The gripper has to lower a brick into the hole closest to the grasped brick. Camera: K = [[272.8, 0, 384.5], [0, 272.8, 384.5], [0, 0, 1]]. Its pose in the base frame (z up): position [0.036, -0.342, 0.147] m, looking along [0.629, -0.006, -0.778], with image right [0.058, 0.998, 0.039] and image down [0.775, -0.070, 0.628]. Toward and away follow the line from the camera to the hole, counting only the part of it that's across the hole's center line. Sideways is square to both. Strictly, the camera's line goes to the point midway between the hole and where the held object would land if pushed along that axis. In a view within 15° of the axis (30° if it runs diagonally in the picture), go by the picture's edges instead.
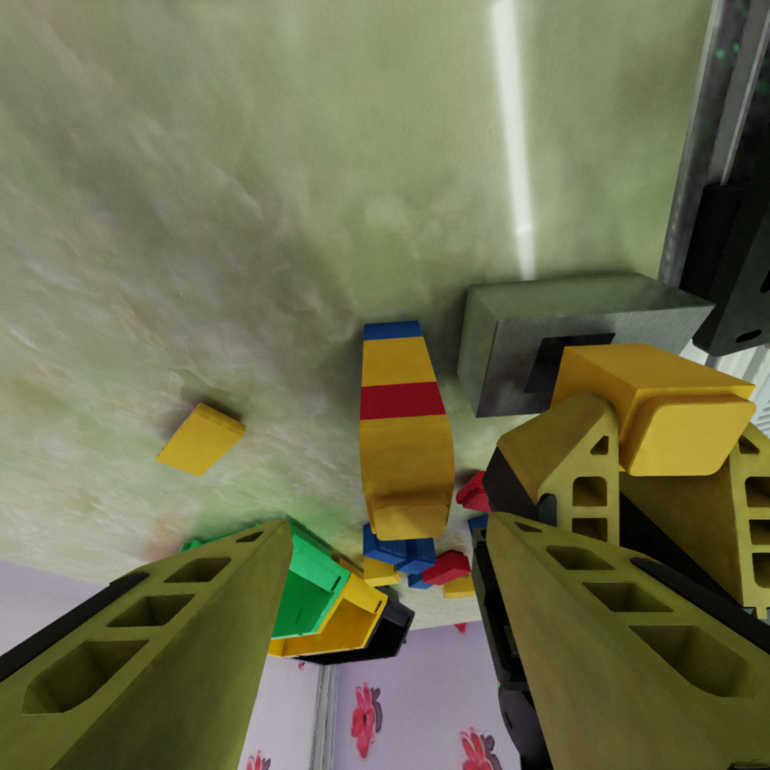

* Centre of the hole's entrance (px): (566, 365)
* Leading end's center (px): (594, 379)
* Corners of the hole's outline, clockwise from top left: (542, 337), (616, 332), (586, 389), (523, 393)
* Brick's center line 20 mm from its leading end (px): (628, 402)
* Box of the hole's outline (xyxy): [523, 332, 616, 393]
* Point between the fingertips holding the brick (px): (651, 393)
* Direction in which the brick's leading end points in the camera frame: [0.05, -0.44, 0.90]
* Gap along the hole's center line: 13 mm
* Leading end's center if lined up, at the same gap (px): (583, 382)
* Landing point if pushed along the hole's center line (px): (576, 362)
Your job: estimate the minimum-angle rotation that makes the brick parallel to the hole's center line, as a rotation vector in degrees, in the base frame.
[-4, 13, 0]
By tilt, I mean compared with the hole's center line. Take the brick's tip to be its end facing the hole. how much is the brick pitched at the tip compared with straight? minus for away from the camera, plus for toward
-11.7°
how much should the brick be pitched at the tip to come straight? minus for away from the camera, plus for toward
+11.7°
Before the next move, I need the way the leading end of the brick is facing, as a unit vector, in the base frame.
[0.22, 0.07, -0.97]
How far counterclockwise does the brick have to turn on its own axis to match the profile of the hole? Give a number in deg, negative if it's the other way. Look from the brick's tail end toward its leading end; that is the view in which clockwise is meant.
-0.2
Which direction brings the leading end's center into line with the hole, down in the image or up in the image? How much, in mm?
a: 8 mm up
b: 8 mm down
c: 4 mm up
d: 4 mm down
d
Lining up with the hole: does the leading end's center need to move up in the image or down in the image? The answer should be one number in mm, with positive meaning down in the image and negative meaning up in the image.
+4
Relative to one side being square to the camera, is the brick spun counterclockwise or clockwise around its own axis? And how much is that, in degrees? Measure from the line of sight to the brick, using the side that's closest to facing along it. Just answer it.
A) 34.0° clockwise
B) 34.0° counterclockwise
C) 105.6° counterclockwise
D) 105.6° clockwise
B
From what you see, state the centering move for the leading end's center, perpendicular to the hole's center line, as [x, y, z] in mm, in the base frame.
[1.5, -4.1, 0.0]
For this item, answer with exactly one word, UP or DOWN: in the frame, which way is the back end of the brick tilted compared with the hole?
UP
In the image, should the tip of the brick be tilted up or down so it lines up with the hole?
up
